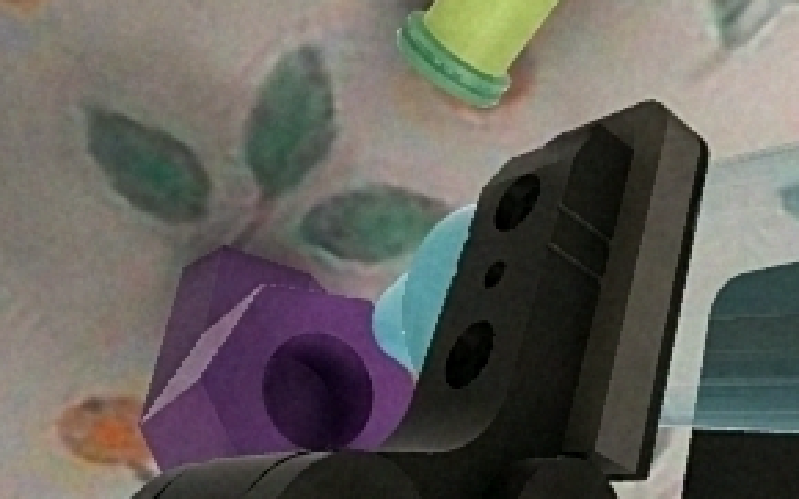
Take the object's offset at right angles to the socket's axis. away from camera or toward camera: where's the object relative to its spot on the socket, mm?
toward camera, 2.2 mm

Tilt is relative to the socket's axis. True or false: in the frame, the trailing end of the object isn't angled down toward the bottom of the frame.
False

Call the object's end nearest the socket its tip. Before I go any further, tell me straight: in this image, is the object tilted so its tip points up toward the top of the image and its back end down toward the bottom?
Yes

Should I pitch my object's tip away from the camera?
No.

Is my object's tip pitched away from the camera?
Yes.

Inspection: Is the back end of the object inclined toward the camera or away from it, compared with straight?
The back end is inclined 7.5° toward the camera.

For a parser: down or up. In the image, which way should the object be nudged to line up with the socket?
down

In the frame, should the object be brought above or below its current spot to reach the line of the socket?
Below
